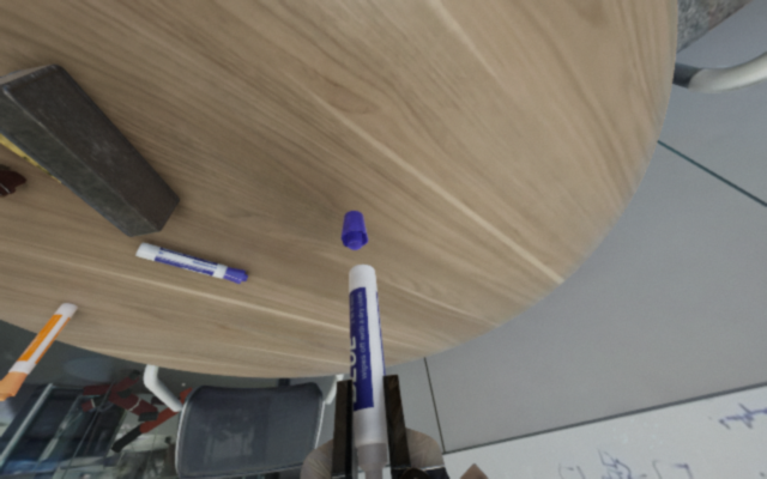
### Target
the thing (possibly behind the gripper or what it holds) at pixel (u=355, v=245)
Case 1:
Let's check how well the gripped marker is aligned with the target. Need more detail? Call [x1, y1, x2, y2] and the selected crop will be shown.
[290, 210, 410, 330]
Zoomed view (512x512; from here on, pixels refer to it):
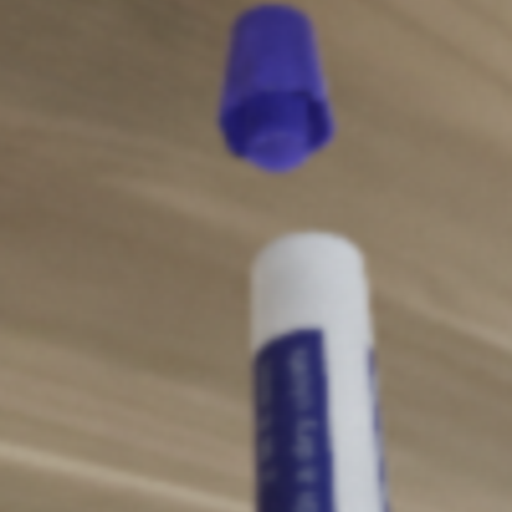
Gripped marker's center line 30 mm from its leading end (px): [318, 439]
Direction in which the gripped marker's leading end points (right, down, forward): [-0.10, -0.71, 0.70]
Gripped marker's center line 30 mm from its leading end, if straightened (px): [320, 441]
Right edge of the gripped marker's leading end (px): [362, 262]
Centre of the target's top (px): [278, 153]
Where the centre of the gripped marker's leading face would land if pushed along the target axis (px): [301, 176]

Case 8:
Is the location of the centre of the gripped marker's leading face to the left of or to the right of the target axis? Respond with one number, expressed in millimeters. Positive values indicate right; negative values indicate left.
4

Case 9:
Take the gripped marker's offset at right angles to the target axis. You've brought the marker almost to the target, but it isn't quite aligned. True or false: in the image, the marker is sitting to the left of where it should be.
False
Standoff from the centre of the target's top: 19 mm
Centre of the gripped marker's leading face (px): [308, 266]

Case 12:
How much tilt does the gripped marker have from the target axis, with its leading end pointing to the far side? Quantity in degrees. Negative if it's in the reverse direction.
1

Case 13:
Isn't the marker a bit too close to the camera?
No

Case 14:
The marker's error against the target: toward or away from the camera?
Away
